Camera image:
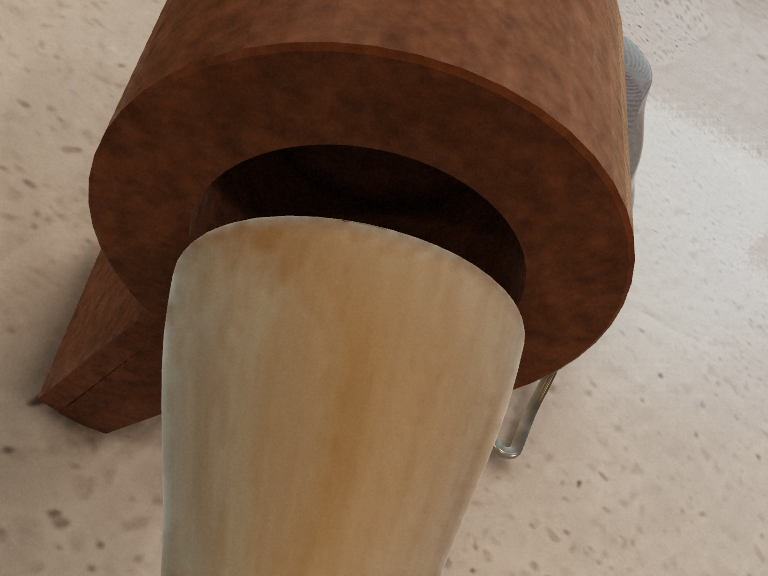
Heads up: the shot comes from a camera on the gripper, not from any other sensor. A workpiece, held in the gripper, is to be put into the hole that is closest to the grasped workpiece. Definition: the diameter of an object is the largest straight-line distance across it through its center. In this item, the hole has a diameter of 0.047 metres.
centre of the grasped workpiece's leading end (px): (351, 292)
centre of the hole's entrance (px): (355, 268)
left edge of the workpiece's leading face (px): (188, 260)
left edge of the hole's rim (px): (189, 236)
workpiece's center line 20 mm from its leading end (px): (322, 438)
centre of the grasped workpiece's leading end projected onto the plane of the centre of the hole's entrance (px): (359, 252)
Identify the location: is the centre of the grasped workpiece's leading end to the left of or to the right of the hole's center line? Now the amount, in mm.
0.0 mm
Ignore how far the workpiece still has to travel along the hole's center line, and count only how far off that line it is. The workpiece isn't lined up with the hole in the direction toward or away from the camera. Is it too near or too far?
Too near
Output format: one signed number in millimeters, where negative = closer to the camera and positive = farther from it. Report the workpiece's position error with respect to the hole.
-3.7
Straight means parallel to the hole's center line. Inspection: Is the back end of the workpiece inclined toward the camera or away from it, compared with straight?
The back end is inclined 12° away from the camera.
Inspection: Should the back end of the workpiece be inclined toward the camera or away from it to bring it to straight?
The back end should be inclined 12° toward the camera.
